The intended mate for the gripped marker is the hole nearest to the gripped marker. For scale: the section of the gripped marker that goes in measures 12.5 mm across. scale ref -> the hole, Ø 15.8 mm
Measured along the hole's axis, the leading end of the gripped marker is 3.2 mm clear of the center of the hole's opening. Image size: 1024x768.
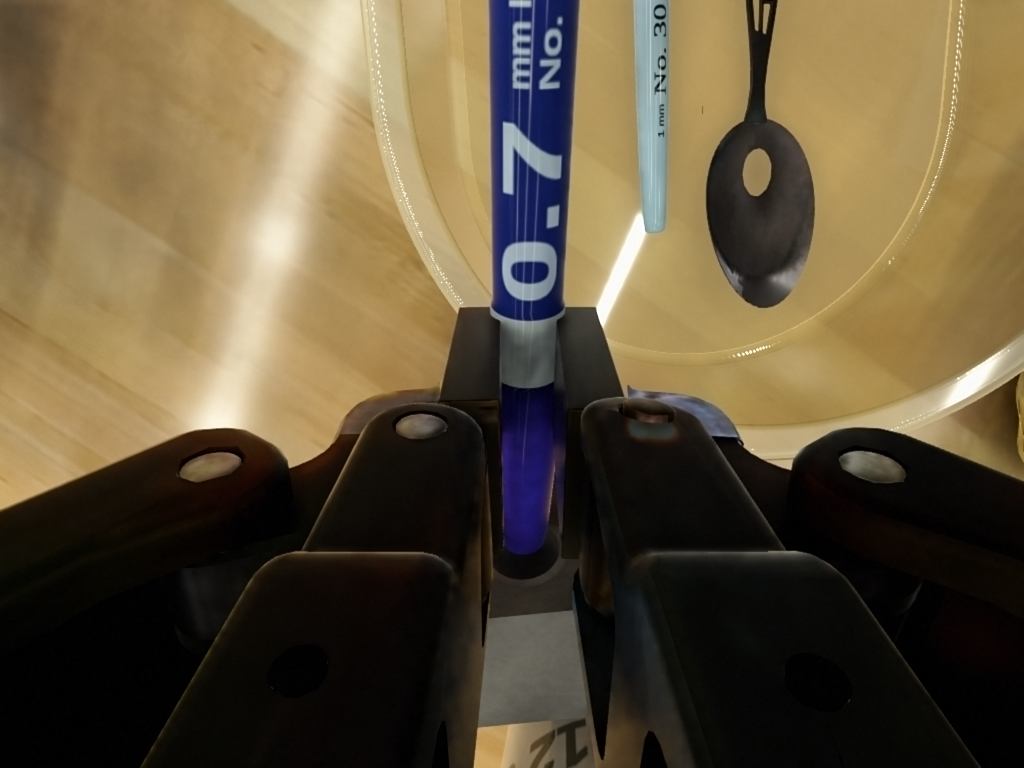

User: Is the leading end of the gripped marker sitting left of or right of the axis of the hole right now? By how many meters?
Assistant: Right, 0.0002 m
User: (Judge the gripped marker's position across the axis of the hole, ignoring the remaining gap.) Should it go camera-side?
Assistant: Yes.
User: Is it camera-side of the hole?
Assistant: No.
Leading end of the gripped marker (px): (522, 536)
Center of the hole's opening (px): (523, 548)
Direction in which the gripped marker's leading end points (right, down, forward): [0.00, 0.81, 0.58]
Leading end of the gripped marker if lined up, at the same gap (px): (522, 538)
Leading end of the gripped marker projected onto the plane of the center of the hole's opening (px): (523, 546)
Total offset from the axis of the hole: 0.0007 m
